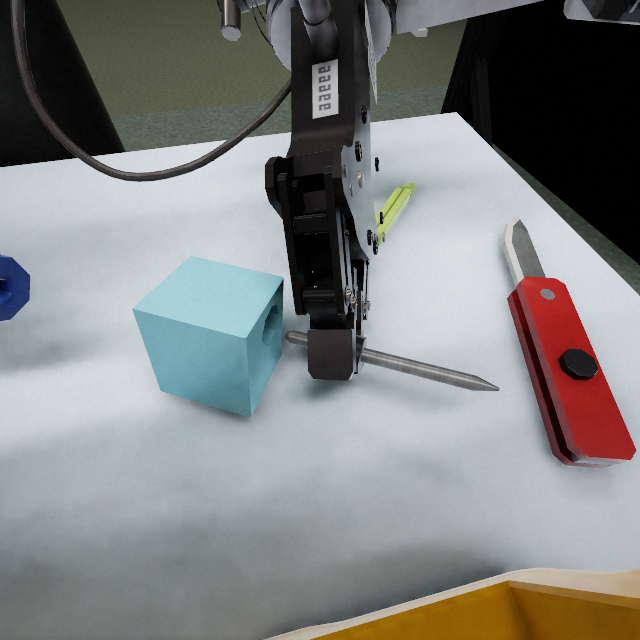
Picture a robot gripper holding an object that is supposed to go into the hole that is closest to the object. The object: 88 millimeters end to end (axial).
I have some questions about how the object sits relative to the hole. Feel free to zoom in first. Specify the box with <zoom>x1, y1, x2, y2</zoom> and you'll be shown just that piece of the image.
<zoom>230, 210, 440, 420</zoom>
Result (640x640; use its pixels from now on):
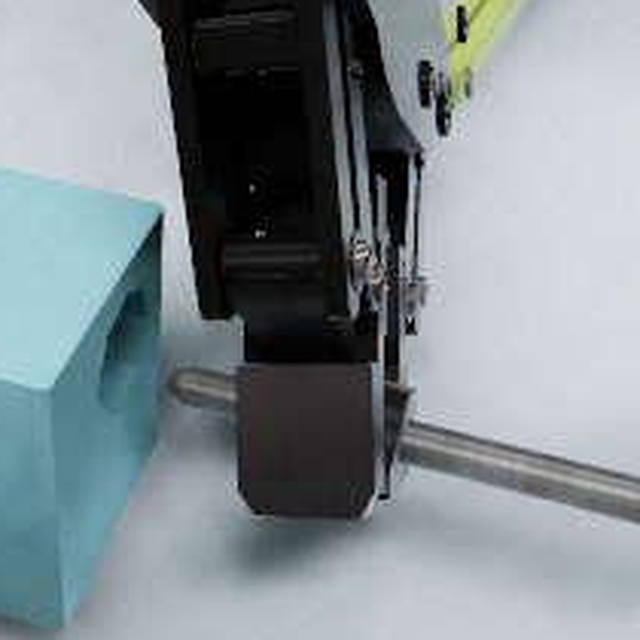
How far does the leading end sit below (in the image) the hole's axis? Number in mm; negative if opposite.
+2.1
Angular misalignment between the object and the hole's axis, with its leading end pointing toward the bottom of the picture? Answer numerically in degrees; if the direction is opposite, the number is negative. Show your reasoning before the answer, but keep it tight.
Leading end at [171, 381]
50 mm back along its center line: [513, 468]
If it were straight, that would be at [510, 468]
The difference has a component of 0.8 px toward the top of the picture
At about 7.35 px/mm, that's 0.8 / 7.35 = 0.1 mm
Its rear end leans asin(0.1 / 50) = 0° that way
=> 0
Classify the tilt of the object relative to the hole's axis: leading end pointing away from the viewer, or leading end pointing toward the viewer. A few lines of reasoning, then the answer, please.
If it were straight, the object would be seen about 77° from end-on
It's seen about 70° from end-on
Its rear end leans 77 - 70 = 7° toward the viewer, so its leading end points away from the viewer
=> away
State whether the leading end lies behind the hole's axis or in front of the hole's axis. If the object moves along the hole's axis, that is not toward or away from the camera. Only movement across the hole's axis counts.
behind
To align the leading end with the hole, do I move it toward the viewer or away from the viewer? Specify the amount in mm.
12.0 mm toward
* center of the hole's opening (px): [123, 353]
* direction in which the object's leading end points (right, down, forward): [-0.94, -0.22, 0.27]
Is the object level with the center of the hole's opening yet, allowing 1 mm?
no
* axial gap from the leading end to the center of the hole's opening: 4.6 mm
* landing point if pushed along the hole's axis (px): [141, 373]
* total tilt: 8°
